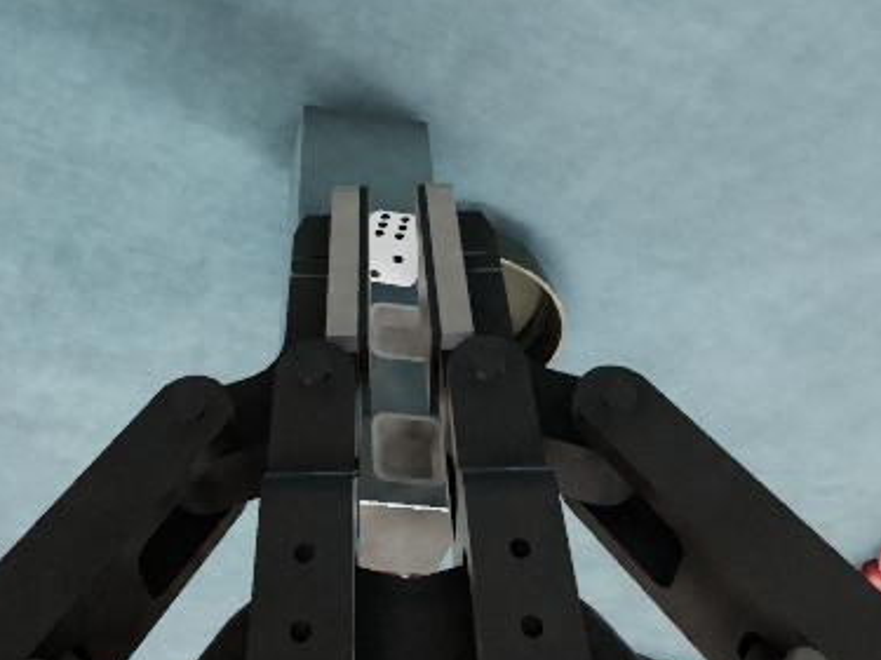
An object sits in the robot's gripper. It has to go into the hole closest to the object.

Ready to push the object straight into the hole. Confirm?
Not yet. Tilt the object's tail end 14.2 degrees right and 2.9 degrees to the near side, pivoting on its leading end. Roll it 15.9 degrees counterclockwise, as seen from its tail end. Move the object 6.0 mm right and 4.3 mm to the far side. Then guide it straight in.

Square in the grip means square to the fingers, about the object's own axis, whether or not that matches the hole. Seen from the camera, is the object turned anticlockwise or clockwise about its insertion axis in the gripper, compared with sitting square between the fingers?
Clockwise

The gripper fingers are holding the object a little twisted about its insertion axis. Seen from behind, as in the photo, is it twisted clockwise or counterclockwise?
Clockwise
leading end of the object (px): (393, 269)
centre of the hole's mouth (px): (402, 331)
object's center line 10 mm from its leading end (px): (392, 230)
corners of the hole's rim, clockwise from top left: (373, 305), (428, 311), (432, 358), (375, 352)
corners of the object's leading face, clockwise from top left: (373, 248), (424, 255), (413, 291), (360, 283)
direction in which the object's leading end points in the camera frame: [0.03, 0.83, 0.55]
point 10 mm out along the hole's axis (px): (413, 302)
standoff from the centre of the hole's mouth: 22.1 mm
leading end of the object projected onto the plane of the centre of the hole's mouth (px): (371, 336)
